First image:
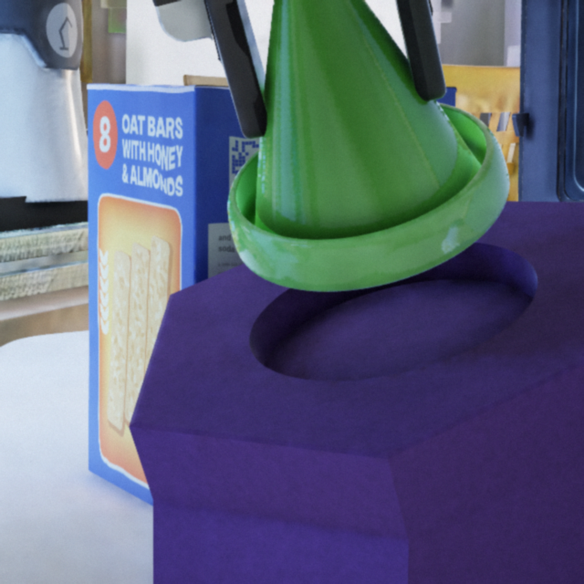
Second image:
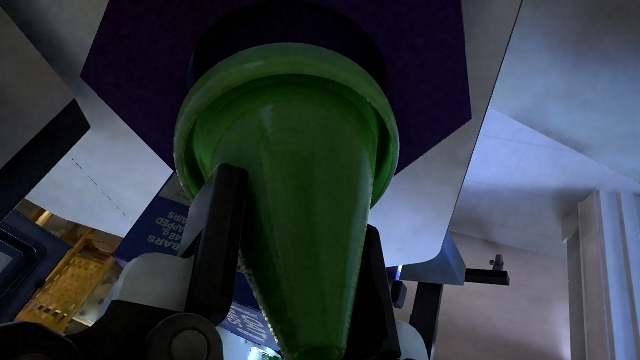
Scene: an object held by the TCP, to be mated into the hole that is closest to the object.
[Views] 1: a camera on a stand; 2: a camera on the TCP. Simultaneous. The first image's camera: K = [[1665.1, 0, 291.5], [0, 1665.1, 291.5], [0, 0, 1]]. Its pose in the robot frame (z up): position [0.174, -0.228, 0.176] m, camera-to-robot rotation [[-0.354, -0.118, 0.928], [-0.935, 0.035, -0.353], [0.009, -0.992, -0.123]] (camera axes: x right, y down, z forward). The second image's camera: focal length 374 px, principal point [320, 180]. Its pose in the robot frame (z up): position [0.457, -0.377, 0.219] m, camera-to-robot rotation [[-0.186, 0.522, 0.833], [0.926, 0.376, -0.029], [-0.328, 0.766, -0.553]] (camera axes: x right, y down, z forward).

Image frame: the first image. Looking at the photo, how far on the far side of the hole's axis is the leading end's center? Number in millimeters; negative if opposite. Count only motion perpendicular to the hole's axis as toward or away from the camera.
-1.0

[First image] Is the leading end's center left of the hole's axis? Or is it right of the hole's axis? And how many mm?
right, 0.9 mm

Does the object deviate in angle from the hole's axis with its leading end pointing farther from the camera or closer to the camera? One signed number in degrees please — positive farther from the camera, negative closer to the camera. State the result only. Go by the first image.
9.4

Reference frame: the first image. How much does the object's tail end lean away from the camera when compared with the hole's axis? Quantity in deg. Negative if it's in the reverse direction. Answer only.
-9.4
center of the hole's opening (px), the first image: [391, 306]
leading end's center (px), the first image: [371, 211]
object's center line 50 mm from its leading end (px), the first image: [324, 34]
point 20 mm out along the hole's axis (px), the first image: [374, 237]
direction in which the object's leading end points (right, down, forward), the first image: [0.25, 0.80, 0.54]
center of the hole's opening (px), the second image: [290, 100]
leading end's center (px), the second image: [288, 145]
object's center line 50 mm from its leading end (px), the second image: [305, 269]
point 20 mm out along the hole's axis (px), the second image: [289, 134]
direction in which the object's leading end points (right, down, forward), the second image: [-0.14, -0.64, 0.75]
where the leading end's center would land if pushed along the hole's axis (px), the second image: [289, 97]
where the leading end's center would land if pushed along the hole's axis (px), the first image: [395, 307]
